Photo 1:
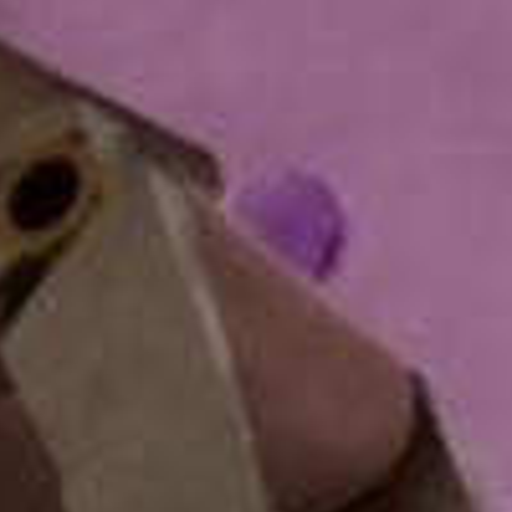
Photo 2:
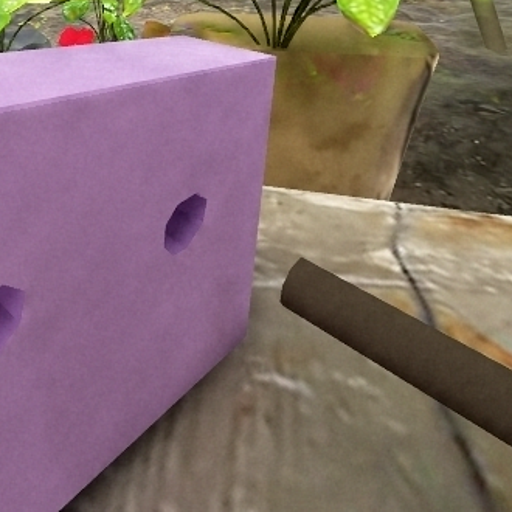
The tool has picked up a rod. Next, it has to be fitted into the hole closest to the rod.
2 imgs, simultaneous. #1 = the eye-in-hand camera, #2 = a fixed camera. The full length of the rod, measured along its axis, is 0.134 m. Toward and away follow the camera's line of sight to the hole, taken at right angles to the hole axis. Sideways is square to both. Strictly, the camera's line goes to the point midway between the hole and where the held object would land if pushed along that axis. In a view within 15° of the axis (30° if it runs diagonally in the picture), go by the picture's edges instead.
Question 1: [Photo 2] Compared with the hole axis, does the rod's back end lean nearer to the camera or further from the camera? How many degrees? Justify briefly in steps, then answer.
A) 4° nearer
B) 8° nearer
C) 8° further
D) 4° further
If it were straight, the rod would be seen about 69° from end-on
It's seen about 73° from end-on
Its back end leans 73 - 69 = 4° further from the camera, so its leading end points nearer to the camera
Answer: D
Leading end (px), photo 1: [174, 195]
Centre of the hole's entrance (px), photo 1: [275, 239]
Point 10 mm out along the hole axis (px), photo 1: [246, 226]
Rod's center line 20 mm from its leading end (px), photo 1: [91, 156]
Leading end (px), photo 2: [293, 280]
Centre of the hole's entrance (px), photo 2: [186, 223]
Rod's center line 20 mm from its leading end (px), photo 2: [381, 331]
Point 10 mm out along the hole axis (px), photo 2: [215, 239]
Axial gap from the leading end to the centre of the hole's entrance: 32.4 mm
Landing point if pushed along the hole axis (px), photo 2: [186, 221]
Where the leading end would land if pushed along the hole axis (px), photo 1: [274, 242]
